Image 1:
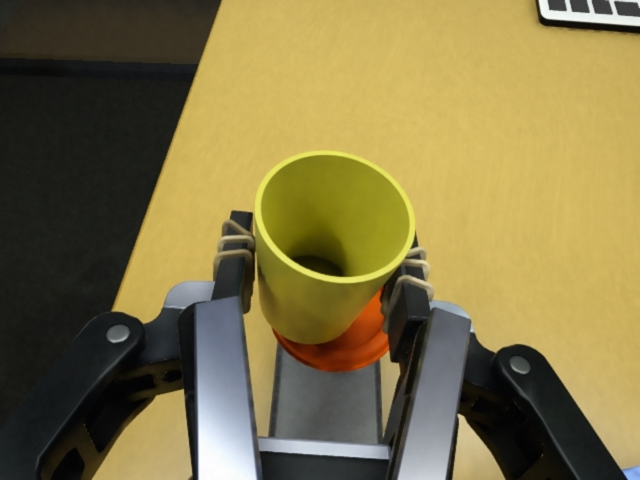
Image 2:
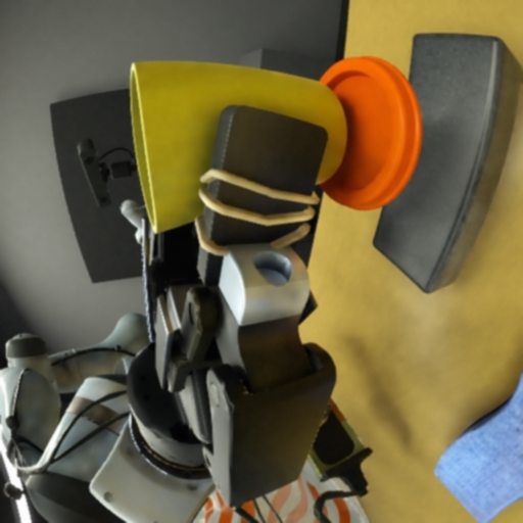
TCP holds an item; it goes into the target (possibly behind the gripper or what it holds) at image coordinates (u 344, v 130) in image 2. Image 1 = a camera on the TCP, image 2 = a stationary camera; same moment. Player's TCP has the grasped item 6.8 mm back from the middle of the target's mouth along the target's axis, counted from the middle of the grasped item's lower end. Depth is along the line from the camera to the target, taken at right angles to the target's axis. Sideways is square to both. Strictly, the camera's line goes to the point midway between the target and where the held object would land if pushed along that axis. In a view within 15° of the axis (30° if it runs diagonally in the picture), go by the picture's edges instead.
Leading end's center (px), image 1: (308, 298)
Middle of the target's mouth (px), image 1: (336, 300)
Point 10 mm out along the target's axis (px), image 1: (337, 287)
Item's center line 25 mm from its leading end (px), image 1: (319, 263)
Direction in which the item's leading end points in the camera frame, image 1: [-0.16, 0.55, 0.82]
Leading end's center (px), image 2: (308, 132)
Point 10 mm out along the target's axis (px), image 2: (317, 127)
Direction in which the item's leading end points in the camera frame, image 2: [0.87, -0.27, 0.41]
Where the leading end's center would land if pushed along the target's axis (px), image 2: (325, 133)
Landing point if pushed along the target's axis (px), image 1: (309, 306)
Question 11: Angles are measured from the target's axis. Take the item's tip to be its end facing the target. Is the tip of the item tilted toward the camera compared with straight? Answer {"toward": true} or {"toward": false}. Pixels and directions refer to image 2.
{"toward": false}
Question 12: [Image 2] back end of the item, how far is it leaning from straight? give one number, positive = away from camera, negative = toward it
-9°
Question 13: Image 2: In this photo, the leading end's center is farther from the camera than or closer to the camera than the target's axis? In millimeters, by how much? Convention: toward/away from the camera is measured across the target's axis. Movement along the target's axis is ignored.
11 mm farther
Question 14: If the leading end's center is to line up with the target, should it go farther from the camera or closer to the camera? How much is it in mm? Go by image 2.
11 mm closer
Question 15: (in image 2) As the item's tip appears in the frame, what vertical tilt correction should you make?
Tip tilted down
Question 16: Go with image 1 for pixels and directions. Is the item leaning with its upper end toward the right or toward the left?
Its upper end is leaning toward the right.
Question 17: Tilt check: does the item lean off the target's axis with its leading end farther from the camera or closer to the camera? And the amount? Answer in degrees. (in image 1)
2° farther
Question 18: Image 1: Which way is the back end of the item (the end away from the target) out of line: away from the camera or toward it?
Toward it
